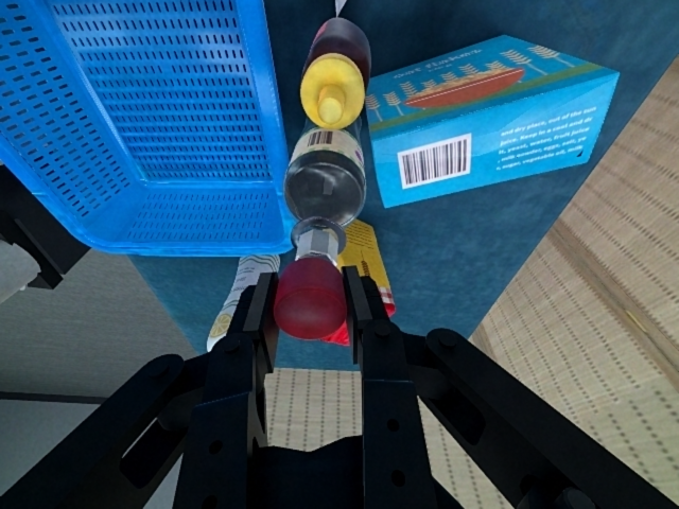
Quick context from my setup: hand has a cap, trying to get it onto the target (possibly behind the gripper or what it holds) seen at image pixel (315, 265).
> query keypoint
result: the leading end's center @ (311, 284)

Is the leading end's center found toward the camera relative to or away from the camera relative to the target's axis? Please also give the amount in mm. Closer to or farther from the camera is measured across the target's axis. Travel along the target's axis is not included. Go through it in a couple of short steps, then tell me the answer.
Leading end at (311, 284), target at (315, 265)
Gap along the axis ≈ 22.7 mm
Pushed straight on, it lands at (315, 250)
Its miss has a component of 15.3 px toward the camera
Scale that way ≈ 1.3 px/mm
Offset = 15.3 / 1.3 = 11.8 mm
Answer: 11.8 mm toward

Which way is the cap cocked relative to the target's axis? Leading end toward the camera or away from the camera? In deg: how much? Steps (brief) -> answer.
If it were straight, the cap would be seen about 51° from end-on
It's seen about 37° from end-on
Its rear end leans 51 - 37 = 14° toward the camera, so its leading end points away from the camera
Answer: 14° away

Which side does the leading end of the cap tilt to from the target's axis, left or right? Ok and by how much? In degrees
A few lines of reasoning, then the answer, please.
Leading end at (311, 284)
20 mm back along its center line: (310, 314)
If it were straight, that would be at (306, 322)
The difference has a component of 3.3 px right
At about 2.48 px/mm, that's 3.3 / 2.48 = 1.3 mm
Its rear end leans asin(1.3 / 20) = 4° that way, so its leading end points left
Answer: 4° left
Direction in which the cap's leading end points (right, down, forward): [-0.07, -0.51, 0.86]
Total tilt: 15°
